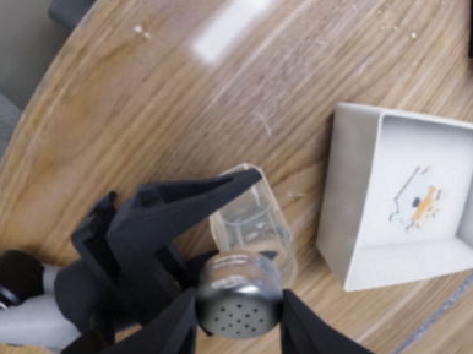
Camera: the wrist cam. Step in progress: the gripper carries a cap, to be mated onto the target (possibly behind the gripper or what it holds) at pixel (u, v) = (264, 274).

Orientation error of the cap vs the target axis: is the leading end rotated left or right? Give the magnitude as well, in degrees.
right, 7.9°

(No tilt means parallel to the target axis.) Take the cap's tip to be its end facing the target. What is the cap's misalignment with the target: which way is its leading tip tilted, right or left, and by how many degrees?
Right, 7.9 degrees

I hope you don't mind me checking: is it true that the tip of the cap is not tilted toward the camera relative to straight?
No

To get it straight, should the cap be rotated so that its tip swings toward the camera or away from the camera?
Away from the camera

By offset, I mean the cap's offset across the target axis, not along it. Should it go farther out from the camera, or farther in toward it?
Farther out from the camera, 4.2 mm.

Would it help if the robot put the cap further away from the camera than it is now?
Yes
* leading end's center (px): [239, 281]
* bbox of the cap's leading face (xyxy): [199, 249, 280, 307]
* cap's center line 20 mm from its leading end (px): [239, 318]
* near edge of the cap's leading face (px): [230, 250]
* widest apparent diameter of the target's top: 69 px
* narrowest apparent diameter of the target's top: 53 px
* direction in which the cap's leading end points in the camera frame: [0.01, -0.43, 0.90]
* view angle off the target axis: 38.2°
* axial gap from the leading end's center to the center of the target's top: 5.6 mm
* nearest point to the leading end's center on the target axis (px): [267, 282]
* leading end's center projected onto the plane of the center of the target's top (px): [238, 273]
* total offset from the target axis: 11.7 mm
